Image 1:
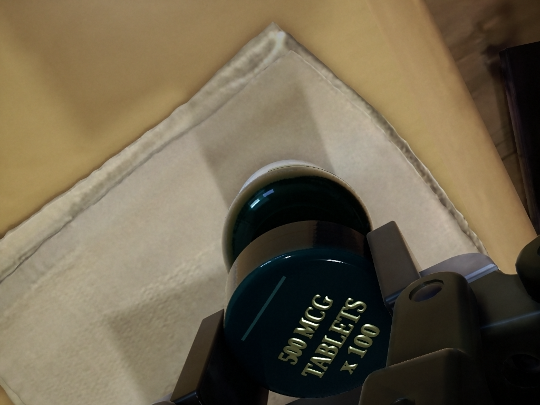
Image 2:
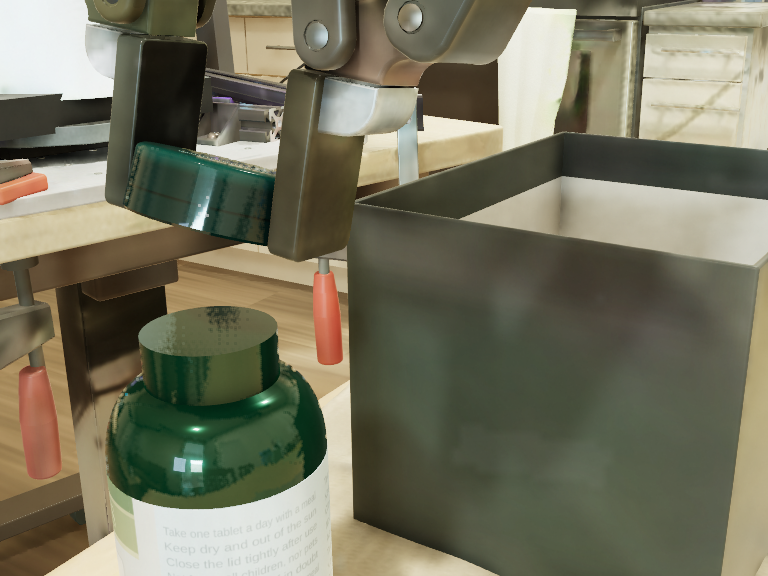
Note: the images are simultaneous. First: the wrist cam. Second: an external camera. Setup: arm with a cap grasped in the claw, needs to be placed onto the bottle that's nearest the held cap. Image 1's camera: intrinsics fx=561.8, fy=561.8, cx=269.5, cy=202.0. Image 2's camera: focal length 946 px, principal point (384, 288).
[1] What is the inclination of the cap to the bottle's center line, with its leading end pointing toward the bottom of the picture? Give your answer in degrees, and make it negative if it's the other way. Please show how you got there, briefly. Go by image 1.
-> Leading end at (308, 294)
10 mm back along its center line: (313, 319)
If it were straight, that would be at (311, 306)
The difference has a component of 14.2 px toward the bottom of the picture
At about 4.42 px/mm, that's 14.2 / 4.42 = 3.2 mm
Its back end leans asin(3.2 / 10) = 19° that way, so its leading end points toward the top of the picture
Answer: -19
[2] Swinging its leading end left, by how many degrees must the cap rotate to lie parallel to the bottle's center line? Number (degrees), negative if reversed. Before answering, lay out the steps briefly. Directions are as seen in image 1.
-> Leading end at (308, 294)
10 mm back along its center line: (313, 319)
If it were straight, that would be at (311, 306)
The difference has a component of 1.9 px right
At about 4.54 px/mm, that's 1.9 / 4.54 = 0.4 mm
Its back end leans asin(0.4 / 10) = 2° that way, so its leading end points left
Answer: -2
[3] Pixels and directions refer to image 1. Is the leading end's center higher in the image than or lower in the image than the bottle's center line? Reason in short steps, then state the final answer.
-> Leading end at (308, 294), bottle at (302, 260)
Gap along the axis ≈ 23.0 mm
Pushed straight on, it lands at (303, 272)
Its miss has a component of 12.5 px toward the bottom of the picture
Scale that way ≈ 3.54 px/mm
Offset = 12.5 / 3.54 = 3.5 mm
Answer: Lower
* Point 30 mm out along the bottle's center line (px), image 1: (308, 287)
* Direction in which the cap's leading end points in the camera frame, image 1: [-0.03, -0.41, 0.91]
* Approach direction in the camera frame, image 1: [0.01, -0.10, 1.00]
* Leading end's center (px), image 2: (215, 226)
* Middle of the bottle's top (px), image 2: (208, 329)
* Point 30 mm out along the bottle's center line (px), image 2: (198, 197)
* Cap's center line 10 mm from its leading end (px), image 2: (225, 181)
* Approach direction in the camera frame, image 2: [0.01, 0.94, 0.33]
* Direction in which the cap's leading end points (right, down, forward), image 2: [-0.24, 0.96, 0.12]
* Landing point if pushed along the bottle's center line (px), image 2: (222, 325)
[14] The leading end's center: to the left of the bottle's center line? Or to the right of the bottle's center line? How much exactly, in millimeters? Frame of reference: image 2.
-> Right, 3.2 mm
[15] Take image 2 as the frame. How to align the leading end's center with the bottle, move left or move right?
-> Left
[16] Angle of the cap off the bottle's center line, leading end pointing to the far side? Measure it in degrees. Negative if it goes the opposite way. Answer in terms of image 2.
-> -9
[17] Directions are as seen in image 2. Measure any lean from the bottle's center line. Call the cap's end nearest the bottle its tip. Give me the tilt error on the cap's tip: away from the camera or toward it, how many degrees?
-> Toward the camera, 9°
